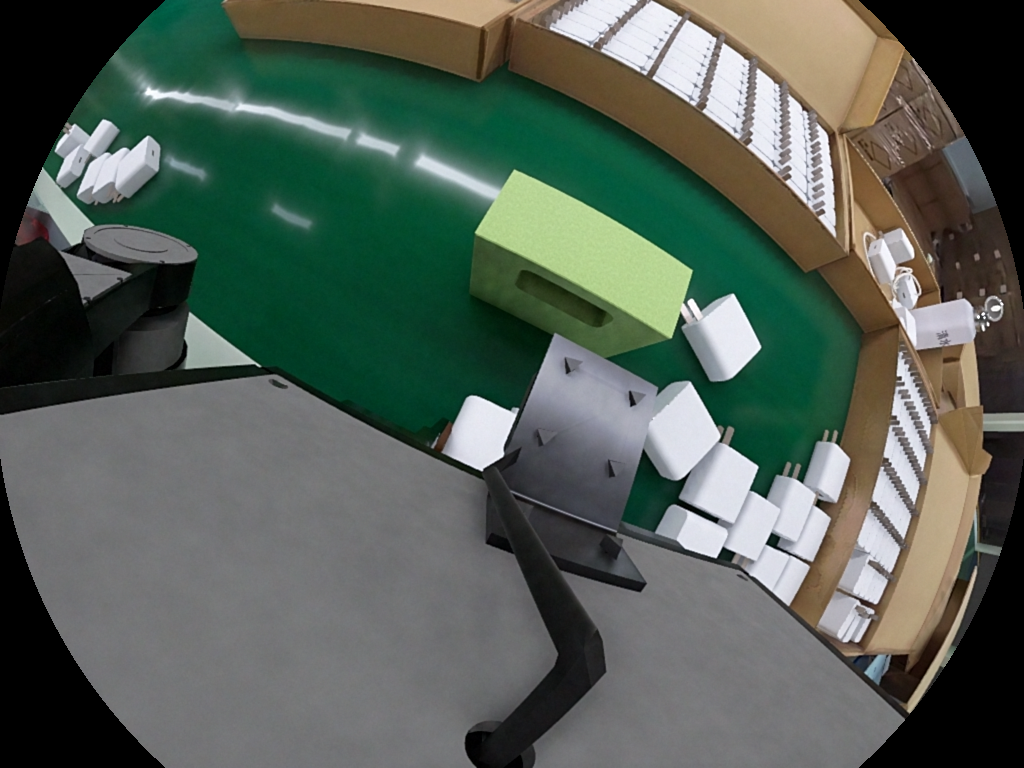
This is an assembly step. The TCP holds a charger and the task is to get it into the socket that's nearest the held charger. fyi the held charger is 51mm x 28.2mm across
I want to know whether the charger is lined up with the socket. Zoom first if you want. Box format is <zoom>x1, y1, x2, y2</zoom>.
<zoom>390, 220, 670, 500</zoom>
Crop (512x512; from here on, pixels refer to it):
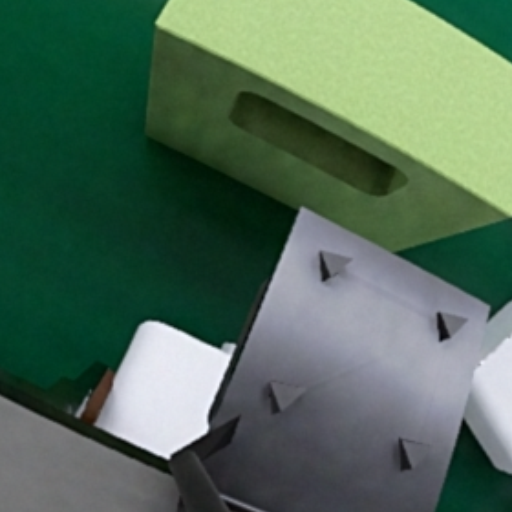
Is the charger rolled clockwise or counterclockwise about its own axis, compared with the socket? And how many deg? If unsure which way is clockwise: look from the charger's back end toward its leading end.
counterclockwise, 1.4°
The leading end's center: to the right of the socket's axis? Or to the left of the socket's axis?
right
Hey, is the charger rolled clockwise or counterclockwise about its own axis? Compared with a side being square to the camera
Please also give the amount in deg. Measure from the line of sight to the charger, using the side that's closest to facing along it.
clockwise, 8.1°
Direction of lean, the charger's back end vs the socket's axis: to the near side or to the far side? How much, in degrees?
near side, 19.5°
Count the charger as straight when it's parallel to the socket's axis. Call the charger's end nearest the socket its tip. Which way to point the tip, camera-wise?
Toward the camera.
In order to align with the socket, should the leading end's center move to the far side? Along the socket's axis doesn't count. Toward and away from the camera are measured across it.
no
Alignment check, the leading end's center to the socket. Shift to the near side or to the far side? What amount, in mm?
near side, 7.0 mm
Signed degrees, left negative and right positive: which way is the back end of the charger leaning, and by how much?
+2.3°
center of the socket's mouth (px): [315, 147]
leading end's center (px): [223, 372]
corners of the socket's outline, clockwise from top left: [240, 84], [417, 179], [377, 200], [223, 120]
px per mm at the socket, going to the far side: 1.3
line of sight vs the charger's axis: 70.3°
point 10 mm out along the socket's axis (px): [301, 178]
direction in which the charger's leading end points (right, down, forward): [0.36, -0.83, 0.43]
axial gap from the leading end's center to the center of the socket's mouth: 65.8 mm
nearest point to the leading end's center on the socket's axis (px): [213, 367]
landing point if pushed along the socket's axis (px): [321, 159]
